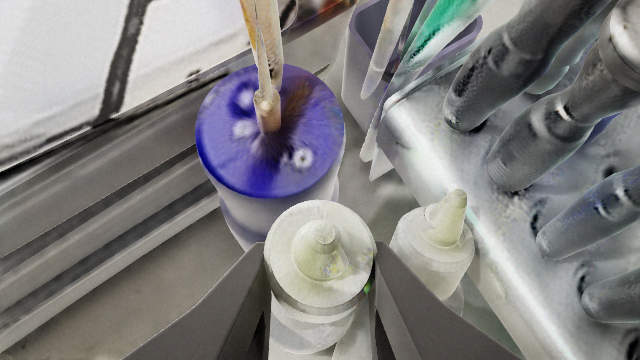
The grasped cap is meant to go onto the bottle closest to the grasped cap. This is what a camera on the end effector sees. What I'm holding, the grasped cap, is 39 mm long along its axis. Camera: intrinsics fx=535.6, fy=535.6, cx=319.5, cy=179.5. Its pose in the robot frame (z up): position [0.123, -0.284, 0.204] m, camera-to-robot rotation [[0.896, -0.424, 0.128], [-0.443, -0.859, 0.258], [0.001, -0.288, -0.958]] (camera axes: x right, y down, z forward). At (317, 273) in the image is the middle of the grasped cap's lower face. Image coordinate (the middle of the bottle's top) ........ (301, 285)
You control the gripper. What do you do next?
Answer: Tilt the grasped cap's rear end 3° toward the bottom of the picture, pivoting on its leading end. Move the grasped cap 4.4 mm left. Then slide it straight on.
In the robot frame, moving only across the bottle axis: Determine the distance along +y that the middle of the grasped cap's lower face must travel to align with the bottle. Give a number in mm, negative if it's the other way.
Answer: 1.5
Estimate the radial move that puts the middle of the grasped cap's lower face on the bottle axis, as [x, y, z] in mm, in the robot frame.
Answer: [-4.2, 1.5, 0.0]
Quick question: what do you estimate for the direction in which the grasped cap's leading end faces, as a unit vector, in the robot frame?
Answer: [-0.04, -0.04, -1.00]
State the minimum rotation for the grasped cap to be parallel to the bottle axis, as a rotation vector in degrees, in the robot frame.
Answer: [2, -2, 0]
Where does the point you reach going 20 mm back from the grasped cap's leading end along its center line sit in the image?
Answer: (318, 254)
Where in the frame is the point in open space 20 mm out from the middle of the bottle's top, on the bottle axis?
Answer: (298, 277)
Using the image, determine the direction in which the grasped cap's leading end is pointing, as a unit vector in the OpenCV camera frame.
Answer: [-0.01, 0.34, 0.94]
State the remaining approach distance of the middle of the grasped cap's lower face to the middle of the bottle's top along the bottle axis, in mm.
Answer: Hard to tell when looking along the axis: roughly 21 to 36 mm. A side view would settle it.
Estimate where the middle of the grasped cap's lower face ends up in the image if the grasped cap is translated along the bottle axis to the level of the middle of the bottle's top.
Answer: (317, 284)
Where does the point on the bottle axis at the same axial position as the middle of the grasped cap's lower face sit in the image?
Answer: (298, 275)
